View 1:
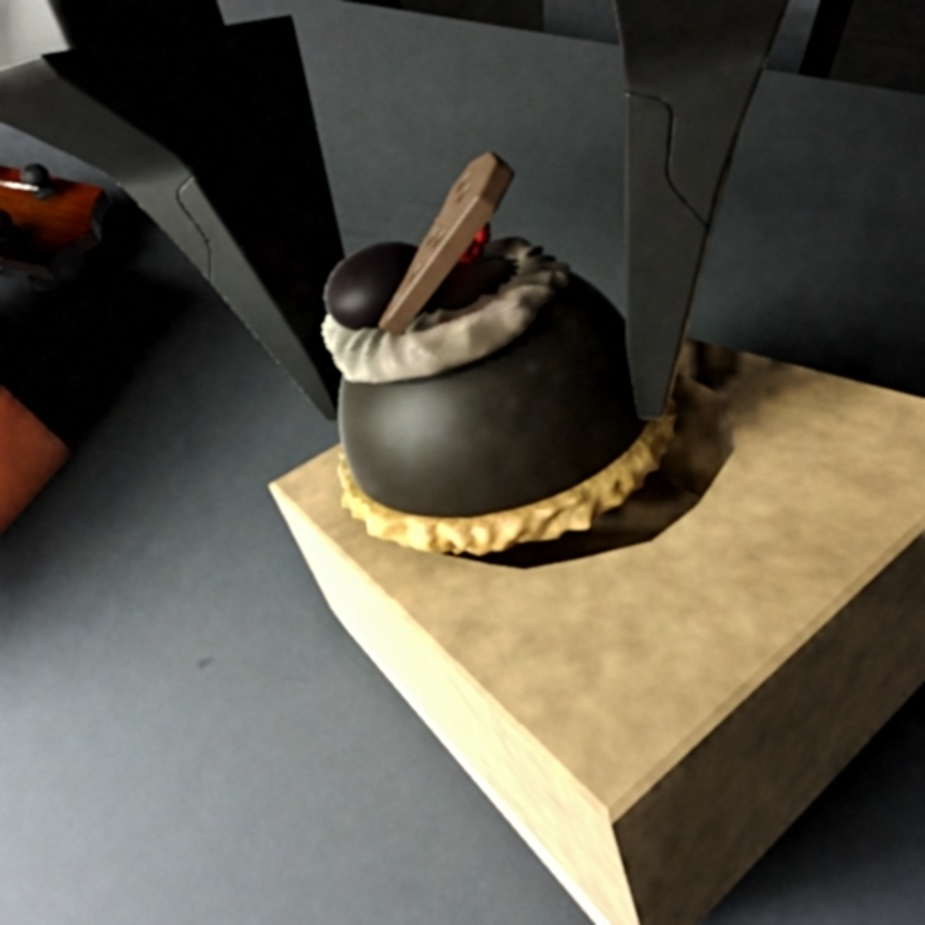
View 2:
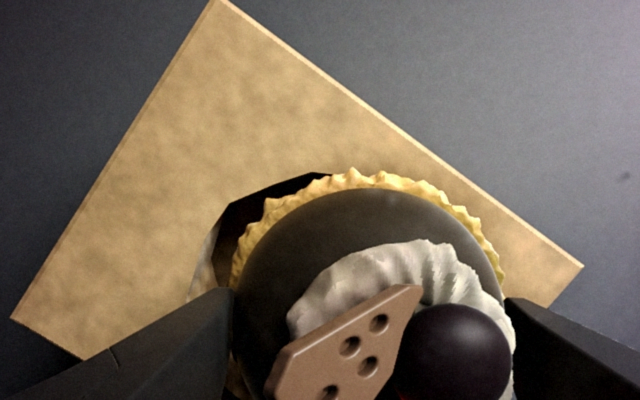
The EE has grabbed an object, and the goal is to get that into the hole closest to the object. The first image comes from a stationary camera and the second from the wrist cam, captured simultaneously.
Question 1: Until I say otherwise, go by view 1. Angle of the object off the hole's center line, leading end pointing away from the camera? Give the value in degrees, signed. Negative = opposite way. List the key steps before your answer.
If it were straight, the object would be seen about 57° from end-on
It's seen about 57° from end-on
Its back end leans 57 - 57 = 0°
So: 0
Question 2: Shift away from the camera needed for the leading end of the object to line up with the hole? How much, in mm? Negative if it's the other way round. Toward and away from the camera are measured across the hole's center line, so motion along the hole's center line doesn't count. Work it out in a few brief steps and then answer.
View 1: leading end at (505, 446), hole at (555, 448)
View 2: leading end at (360, 301), hole at (322, 307)
Let g be the gap along the axis, d the offset away from view 1's camera, and s the offset to the right in view 1
s ≈ -9.3 mm
In view 1 it looks 2.5 mm out along the axis: 0.83 g + 0.55 d + 0.02 s = 2.5
In view 2 it looks -1.0 mm out along the axis: 0.43 g + 0.85 d + 0.31 s = -1.0
Solving: g = 2.7 mm, d = 0.9 mm
So: -0.9
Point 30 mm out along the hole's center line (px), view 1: (522, 306)
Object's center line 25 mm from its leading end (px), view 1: (472, 331)
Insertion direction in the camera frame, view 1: [0.26, 0.80, 0.54]
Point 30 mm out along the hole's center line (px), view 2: (325, 379)
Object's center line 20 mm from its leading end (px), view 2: (370, 343)
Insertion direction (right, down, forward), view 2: [-0.01, -0.23, 0.97]
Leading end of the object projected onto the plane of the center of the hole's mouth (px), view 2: (359, 296)
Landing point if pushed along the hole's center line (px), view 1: (508, 457)
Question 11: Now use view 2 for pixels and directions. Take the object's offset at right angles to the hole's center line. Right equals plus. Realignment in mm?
-9.2 mm
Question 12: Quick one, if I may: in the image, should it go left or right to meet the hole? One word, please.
left
